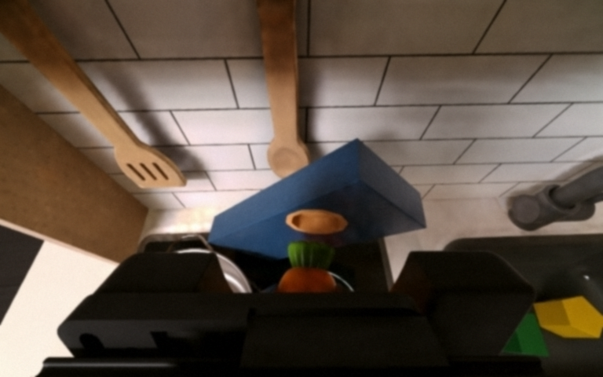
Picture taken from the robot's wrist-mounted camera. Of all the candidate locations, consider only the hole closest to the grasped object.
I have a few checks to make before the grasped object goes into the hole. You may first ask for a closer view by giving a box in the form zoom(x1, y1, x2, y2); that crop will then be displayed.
zoom(240, 170, 370, 300)
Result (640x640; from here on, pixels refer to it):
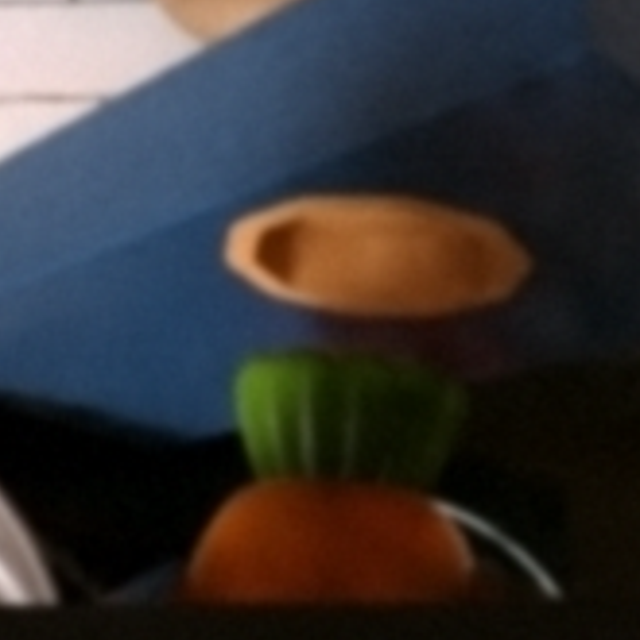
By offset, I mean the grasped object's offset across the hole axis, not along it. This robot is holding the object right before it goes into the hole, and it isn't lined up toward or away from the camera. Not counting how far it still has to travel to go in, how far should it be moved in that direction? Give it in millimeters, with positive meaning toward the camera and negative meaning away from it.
+7.2 mm
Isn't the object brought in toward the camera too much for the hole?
No
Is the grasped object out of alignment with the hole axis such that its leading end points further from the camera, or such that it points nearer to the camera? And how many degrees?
5 degrees nearer
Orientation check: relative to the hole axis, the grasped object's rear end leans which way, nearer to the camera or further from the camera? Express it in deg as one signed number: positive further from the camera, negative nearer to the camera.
5
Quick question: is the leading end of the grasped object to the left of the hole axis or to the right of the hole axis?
Left
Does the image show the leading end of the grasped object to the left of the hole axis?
Yes
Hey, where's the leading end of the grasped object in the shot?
[352, 351]
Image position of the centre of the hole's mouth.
[375, 262]
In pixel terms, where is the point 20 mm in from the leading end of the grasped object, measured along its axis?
[341, 503]
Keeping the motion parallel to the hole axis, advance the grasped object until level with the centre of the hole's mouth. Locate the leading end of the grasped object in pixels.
[357, 281]
